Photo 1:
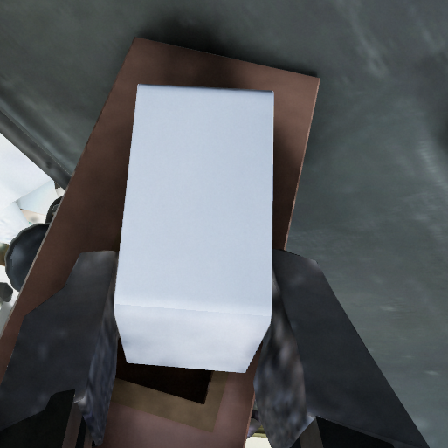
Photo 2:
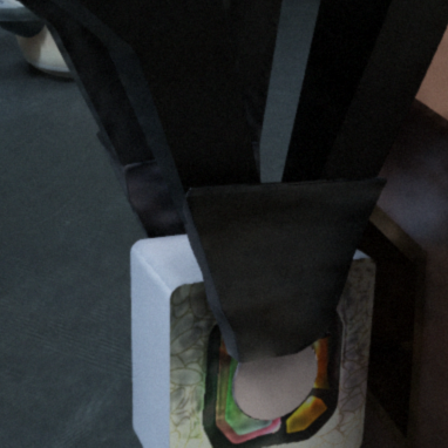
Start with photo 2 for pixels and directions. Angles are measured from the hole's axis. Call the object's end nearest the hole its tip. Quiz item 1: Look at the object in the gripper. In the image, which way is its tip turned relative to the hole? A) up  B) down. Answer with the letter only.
B

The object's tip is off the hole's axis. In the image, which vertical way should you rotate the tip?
Up

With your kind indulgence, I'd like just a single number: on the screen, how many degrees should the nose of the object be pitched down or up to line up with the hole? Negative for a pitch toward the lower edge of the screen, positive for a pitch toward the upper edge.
+7°

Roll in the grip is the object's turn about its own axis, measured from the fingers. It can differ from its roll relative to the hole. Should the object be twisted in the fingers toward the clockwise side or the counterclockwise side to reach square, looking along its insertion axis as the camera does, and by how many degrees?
the counterclockwise side, 3 degrees

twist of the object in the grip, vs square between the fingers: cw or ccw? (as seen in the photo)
cw

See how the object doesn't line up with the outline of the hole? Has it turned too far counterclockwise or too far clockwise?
counterclockwise

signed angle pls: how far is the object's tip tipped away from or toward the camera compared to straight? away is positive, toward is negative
+8°

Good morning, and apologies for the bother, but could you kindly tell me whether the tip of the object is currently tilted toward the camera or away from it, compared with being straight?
Away

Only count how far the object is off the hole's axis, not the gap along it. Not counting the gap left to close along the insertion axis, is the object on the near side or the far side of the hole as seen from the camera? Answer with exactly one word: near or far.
far
